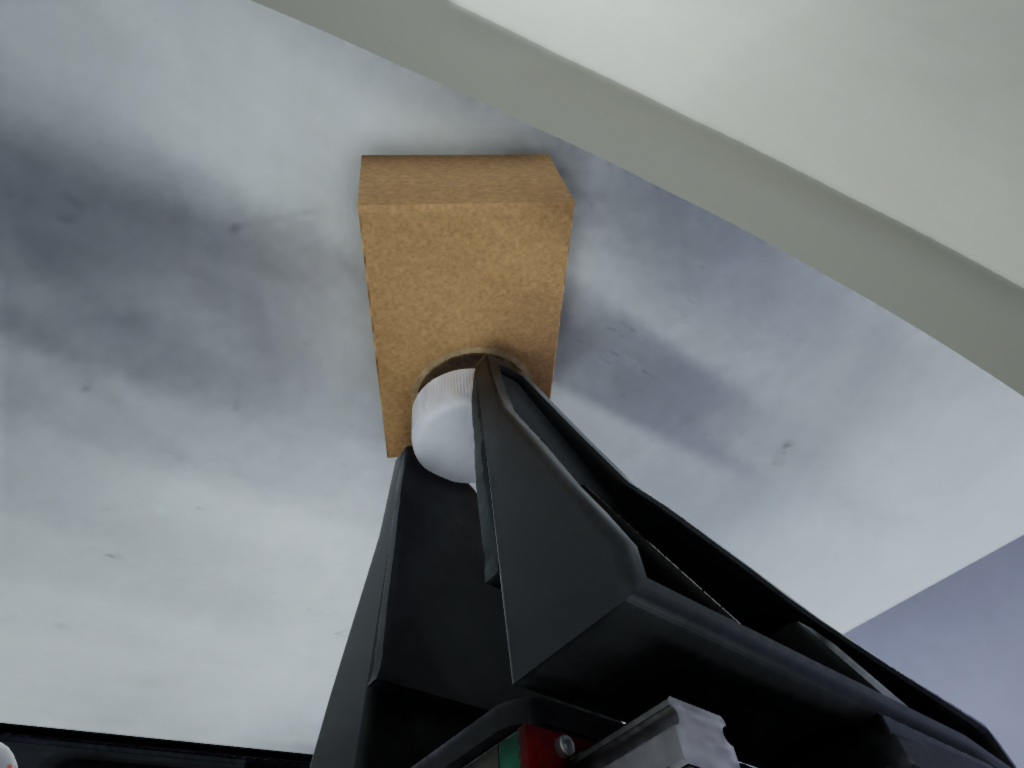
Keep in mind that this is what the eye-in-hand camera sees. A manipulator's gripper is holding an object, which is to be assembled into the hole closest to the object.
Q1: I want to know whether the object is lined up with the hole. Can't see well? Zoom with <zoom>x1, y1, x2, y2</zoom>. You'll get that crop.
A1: <zoom>340, 280, 580, 520</zoom>
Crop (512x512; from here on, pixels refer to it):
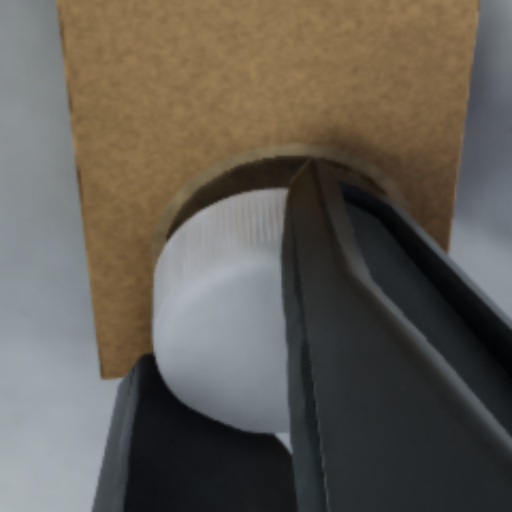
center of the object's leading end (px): (276, 284)
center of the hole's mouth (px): (284, 249)
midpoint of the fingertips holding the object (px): (314, 315)
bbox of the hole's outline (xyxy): [165, 155, 401, 333]
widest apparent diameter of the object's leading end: 243 px
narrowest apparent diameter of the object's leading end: 182 px
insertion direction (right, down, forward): [-0.16, -0.64, 0.75]
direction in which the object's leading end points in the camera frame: [-0.10, -0.62, 0.78]
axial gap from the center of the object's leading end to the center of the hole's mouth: 7.6 mm
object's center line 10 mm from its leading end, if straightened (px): (285, 345)
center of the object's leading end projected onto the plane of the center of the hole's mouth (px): (269, 241)
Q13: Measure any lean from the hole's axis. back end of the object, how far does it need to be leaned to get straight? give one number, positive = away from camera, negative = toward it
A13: +2°
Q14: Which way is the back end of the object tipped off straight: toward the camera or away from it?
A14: The back end is tipped toward the camera.
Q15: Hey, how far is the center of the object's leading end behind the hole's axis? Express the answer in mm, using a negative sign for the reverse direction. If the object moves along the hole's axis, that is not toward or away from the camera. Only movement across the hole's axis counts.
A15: -1.8
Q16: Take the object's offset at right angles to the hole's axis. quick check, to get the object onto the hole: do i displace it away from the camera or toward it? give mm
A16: away from the camera, 1.8 mm
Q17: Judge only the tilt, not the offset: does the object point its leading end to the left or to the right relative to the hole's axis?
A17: right
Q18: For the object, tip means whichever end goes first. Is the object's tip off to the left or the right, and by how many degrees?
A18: The right, 3°
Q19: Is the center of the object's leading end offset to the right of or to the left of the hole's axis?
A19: left
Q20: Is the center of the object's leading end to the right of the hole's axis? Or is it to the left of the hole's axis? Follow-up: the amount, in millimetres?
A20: left, 1.7 mm
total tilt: 4°
